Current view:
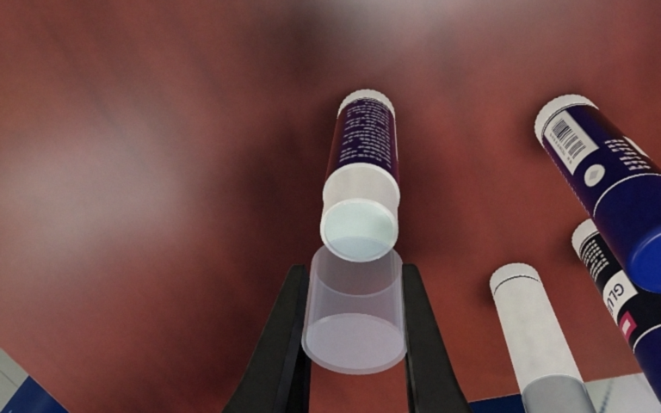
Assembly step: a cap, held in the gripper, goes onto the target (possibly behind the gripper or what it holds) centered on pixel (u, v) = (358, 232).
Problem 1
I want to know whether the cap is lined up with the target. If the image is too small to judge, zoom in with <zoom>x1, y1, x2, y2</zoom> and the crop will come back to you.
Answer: <zoom>260, 170, 490, 400</zoom>
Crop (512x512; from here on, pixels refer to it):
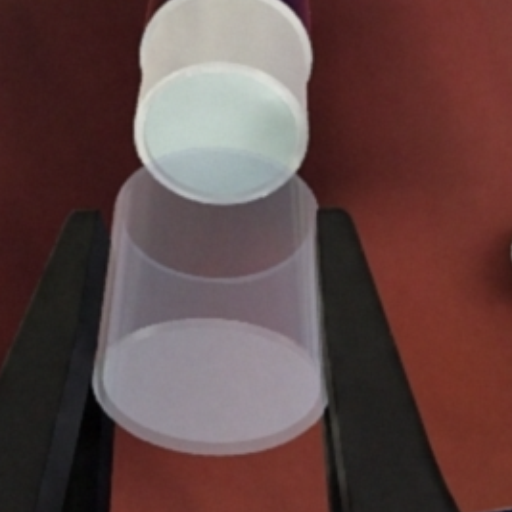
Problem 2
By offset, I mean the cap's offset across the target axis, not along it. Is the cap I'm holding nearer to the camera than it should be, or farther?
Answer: It's farther than it should be.
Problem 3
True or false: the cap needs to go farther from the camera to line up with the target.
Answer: False
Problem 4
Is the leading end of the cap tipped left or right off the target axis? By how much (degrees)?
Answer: 1.3° left
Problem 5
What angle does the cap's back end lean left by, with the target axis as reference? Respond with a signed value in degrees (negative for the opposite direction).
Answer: -1.3
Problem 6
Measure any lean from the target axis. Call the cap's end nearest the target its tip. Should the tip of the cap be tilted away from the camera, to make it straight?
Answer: Yes
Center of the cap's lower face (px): [216, 218]
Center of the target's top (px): [220, 138]
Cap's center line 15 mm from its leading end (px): [213, 319]
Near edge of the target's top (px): [225, 63]
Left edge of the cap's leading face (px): [114, 212]
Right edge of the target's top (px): [308, 144]
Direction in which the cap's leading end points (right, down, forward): [0.07, -0.66, 0.75]
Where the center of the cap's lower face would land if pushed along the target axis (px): [219, 166]
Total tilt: 8.8°
